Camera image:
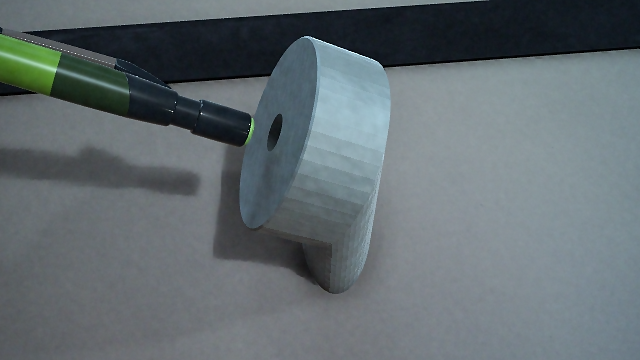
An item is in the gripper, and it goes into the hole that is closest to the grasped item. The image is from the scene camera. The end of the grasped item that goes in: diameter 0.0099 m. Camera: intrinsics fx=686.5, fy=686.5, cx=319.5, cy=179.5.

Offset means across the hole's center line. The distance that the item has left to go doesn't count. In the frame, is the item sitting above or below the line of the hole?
Below
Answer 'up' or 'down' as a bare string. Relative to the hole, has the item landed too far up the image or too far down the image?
down
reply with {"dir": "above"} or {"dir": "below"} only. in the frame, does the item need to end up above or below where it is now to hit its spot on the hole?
{"dir": "above"}
